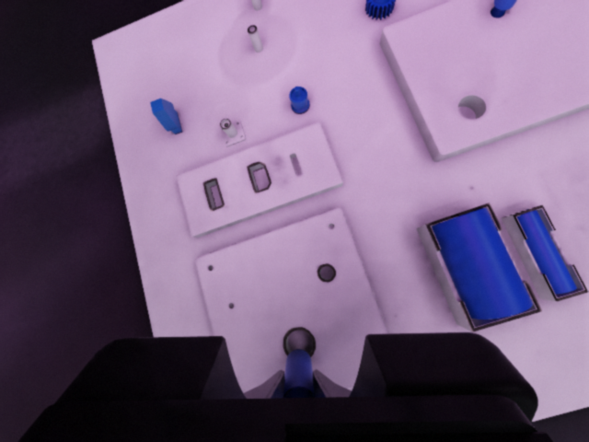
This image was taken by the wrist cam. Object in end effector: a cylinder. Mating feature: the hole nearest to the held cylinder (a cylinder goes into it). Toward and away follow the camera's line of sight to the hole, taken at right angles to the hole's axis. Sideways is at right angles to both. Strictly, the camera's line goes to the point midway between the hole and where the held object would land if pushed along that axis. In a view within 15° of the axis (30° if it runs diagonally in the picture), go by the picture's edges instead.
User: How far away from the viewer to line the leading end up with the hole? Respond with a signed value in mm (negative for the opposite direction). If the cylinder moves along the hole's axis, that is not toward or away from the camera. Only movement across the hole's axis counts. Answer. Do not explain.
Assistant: -8.3

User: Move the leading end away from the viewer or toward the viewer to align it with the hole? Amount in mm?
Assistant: Toward, 8.3 mm
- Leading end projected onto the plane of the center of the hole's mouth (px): x=299, y=359
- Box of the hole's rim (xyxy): [285, 330, 312, 359]
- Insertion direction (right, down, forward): [0.14, 0.16, 0.98]
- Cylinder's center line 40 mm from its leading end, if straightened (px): x=288, y=389

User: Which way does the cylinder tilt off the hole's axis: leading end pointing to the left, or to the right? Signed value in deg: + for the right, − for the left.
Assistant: -8.2
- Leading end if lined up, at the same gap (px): x=298, y=346
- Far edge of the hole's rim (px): x=294, y=357
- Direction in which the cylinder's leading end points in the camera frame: [0.01, 0.10, 0.99]
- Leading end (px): x=298, y=361
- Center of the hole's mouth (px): x=299, y=344
